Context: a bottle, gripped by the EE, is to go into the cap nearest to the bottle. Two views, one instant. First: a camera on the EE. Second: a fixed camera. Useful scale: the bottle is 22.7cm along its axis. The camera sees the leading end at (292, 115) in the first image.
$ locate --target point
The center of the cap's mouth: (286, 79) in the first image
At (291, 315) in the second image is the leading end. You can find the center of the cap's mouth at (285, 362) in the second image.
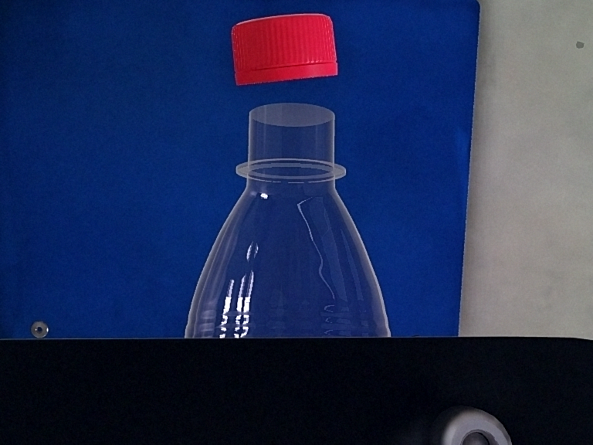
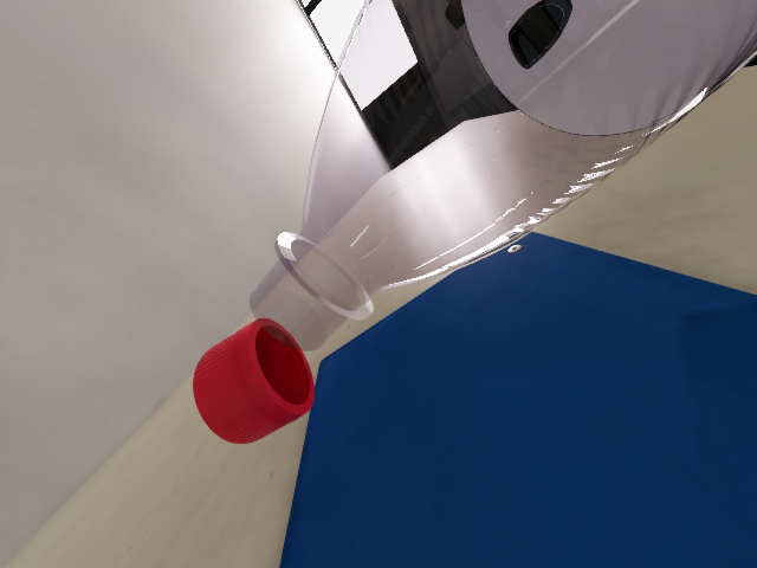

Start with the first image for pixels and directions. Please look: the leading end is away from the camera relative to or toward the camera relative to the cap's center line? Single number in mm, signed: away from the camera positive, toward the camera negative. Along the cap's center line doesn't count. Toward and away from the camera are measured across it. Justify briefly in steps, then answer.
The first image: leading end at (292, 115), cap at (286, 79)
The second image: leading end at (291, 315), cap at (285, 362)
Let g be the gap along the axis, d the offset away from the first image's camera, and s the offset to the right in the first image
s ≈ 0.4 mm
In the first image it looks 10.3 mm out along the axis: 1.0 g + 0.01 d = 10.3
In the second image it looks -10.8 mm across the axis (down is positive): 0.89 d - 0.45 s = -10.8
Solving: g = 10.4 mm, d = -11.9 mm
Answer: -11.9
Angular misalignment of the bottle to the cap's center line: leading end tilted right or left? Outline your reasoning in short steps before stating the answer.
Leading end at (292, 115)
50 mm back along its center line: (288, 285)
If it were straight, that would be at (308, 275)
The difference has a component of 19.3 px left
At about 3.32 px/mm, that's 19.3 / 3.32 = 5.8 mm
Its back end leans asin(5.8 / 50) = 7° that way, so its leading end points right
Answer: Right
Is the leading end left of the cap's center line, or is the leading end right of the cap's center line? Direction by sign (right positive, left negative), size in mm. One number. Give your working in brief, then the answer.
Leading end at (292, 115), cap at (286, 79)
Gap along the axis ≈ 10.4 mm
Pushed straight in, it lands at (288, 79)
Its miss has a component of 1.4 px right
Scale that way ≈ 3.32 px/mm
Offset = 1.4 / 3.32 = 0.4 mm
Answer: 0.4
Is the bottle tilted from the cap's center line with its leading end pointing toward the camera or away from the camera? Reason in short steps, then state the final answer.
If it were straight, the bottle would be seen about 93° from end-on
It's seen about 74° from end-on
Its back end leans 93 - 74 = 19° toward the camera, so its leading end points away from the camera
Answer: Away
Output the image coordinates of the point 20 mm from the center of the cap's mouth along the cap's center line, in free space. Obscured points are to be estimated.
(293, 144)
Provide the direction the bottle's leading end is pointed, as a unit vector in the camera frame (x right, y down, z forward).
[0.02, -1.00, 0.10]
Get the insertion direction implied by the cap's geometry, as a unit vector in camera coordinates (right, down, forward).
[-0.10, -0.97, -0.23]
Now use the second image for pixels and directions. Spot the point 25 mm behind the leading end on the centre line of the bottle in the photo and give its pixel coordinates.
(348, 253)
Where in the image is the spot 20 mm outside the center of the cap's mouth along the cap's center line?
(341, 329)
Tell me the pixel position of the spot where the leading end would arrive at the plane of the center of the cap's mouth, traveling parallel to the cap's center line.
(260, 334)
